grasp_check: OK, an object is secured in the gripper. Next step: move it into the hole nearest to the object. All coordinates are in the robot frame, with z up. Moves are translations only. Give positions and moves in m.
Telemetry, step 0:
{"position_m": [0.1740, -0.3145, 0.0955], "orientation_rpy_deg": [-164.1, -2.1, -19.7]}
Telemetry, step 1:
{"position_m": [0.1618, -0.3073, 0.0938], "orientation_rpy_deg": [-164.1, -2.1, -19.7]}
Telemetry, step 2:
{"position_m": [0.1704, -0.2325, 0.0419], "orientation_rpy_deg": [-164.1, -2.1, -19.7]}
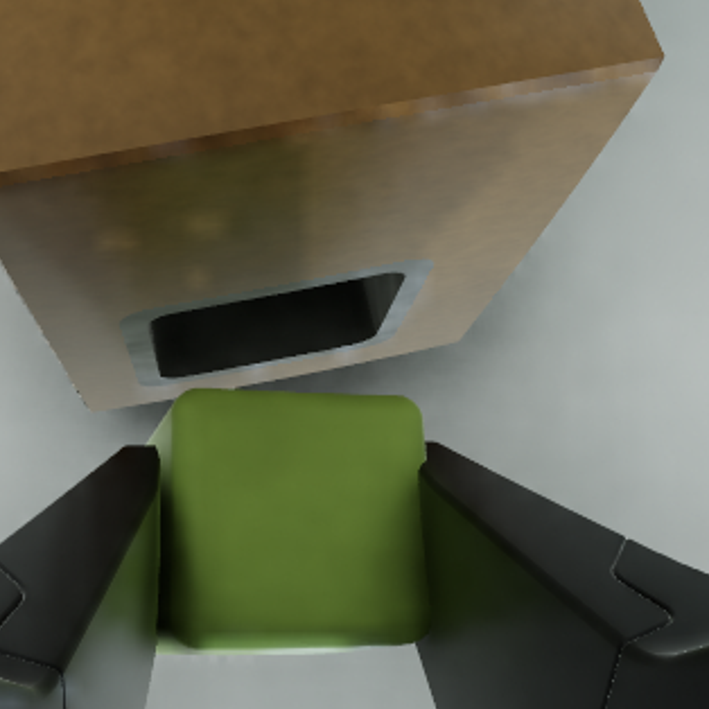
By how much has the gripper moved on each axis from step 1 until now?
[0.0086, 0.0748, -0.0519]

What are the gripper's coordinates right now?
[0.1704, -0.2325, 0.0419]

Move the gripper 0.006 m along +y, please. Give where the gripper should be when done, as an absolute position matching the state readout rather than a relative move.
[0.1704, -0.2265, 0.0419]
